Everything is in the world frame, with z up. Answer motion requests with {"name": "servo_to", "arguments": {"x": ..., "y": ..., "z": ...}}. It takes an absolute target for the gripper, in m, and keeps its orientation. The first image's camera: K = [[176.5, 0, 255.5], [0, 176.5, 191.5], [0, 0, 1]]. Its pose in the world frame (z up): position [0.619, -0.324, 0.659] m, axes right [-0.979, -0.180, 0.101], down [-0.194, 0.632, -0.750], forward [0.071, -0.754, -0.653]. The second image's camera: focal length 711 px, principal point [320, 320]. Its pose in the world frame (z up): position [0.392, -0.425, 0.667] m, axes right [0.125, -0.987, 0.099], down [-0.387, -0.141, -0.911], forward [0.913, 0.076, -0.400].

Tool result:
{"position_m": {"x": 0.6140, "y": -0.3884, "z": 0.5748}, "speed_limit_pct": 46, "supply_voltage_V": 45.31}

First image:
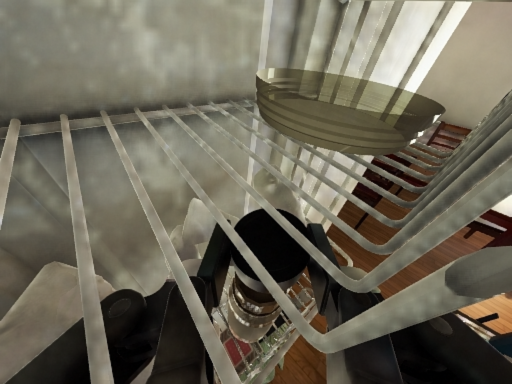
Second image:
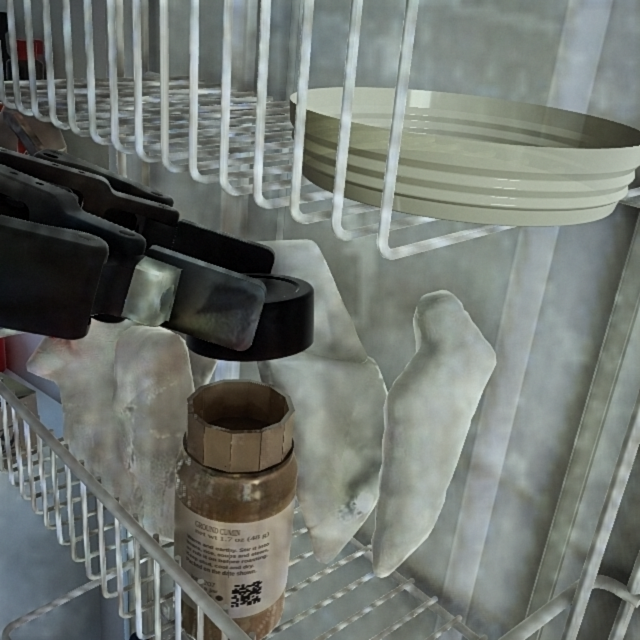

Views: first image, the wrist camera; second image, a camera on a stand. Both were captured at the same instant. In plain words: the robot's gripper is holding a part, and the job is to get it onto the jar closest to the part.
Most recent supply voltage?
45.31 V
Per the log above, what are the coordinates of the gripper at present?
{"x": 0.6140, "y": -0.3884, "z": 0.5748}
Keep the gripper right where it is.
{"name": "servo_to", "arguments": {"x": 0.6140, "y": -0.3884, "z": 0.5748}}
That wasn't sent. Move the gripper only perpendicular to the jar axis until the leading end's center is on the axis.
{"name": "servo_to", "arguments": {"x": 0.6146, "y": -0.3865, "z": 0.5748}}
